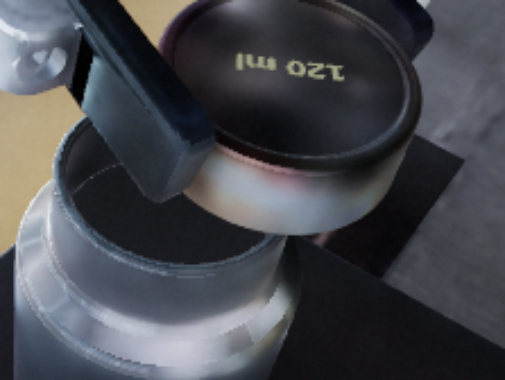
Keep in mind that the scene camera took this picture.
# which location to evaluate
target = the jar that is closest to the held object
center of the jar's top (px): [178, 171]
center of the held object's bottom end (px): [272, 134]
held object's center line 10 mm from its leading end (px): [282, 95]
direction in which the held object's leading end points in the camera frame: [-0.12, 0.64, 0.76]
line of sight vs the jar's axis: 48°
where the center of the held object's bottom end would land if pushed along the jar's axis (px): [269, 146]
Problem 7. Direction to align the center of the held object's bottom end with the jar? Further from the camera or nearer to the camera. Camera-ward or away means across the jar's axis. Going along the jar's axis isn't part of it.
nearer
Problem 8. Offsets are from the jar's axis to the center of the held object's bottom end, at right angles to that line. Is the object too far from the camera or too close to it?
Too far from the camera, by 13.5 mm.
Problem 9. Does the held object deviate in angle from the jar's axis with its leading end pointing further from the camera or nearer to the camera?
further
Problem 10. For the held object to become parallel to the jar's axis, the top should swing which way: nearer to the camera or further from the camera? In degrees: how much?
4° further
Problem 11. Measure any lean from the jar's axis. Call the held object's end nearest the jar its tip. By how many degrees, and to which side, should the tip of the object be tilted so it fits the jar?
2° to the left
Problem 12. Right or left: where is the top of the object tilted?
left
